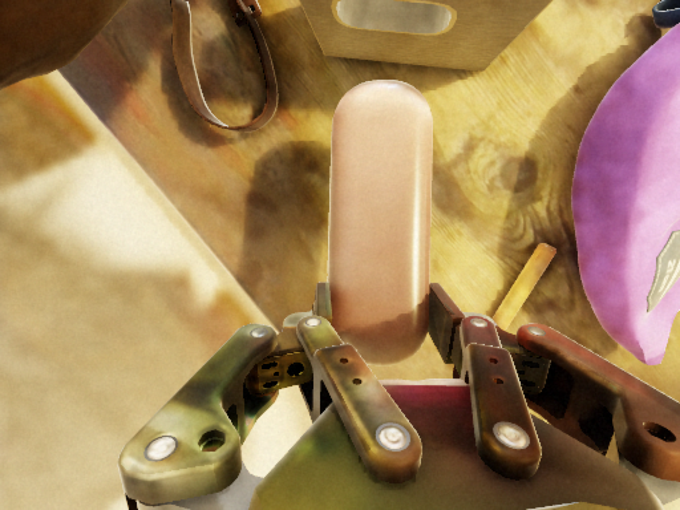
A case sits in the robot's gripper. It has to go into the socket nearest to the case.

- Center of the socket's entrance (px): (392, 17)
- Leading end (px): (382, 86)
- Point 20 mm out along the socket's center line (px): (386, 62)
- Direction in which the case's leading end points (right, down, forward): [0.03, -1.00, 0.03]
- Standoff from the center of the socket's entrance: 30.8 mm
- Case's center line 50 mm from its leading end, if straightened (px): (368, 185)
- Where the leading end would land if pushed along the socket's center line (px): (392, 18)
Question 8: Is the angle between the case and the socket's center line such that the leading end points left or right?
Left
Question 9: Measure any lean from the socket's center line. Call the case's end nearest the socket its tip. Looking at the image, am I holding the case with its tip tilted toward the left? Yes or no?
Yes
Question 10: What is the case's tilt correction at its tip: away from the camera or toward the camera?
The tip needs 15° toward the camera.
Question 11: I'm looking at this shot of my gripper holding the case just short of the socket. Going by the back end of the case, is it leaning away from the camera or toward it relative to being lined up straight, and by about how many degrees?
Toward the camera, 15°
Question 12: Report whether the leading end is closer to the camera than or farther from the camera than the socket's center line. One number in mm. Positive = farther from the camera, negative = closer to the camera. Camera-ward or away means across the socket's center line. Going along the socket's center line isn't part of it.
1.9
